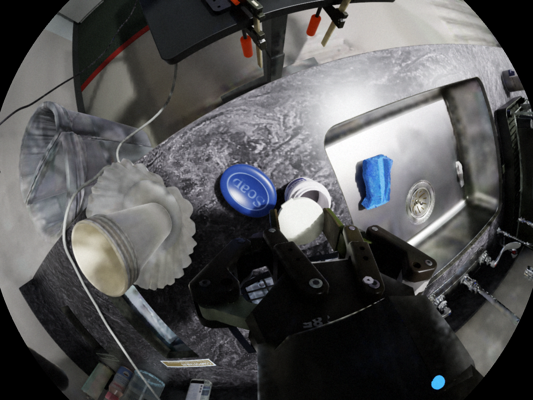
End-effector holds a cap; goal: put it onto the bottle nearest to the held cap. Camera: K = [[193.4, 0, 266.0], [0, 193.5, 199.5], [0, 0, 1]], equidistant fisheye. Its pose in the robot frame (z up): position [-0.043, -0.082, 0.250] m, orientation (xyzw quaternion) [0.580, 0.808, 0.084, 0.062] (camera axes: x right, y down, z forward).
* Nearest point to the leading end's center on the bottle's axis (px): (317, 212)
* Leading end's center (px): (300, 220)
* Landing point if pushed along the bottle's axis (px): (296, 214)
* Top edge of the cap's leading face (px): (301, 196)

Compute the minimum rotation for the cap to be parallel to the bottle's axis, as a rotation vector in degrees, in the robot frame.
[3, -1, 0]
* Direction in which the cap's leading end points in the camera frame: [-0.03, -0.25, 0.97]
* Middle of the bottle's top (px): (312, 206)

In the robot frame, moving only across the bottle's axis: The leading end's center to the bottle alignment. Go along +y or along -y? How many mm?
+y, 13.0 mm

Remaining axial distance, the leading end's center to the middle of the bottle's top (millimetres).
Hard to tell at this size: about 9 to 30 mm. A closer look would settle it.

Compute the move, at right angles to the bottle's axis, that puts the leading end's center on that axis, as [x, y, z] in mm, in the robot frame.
[-12.2, 13.0, 0.0]

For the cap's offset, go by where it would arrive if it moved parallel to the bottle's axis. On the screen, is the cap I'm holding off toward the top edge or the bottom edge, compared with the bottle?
bottom

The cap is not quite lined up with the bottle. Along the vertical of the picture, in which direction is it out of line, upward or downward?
Downward

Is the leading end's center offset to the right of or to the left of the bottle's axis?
Left

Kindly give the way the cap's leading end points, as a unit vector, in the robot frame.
[-0.03, -0.05, -1.00]
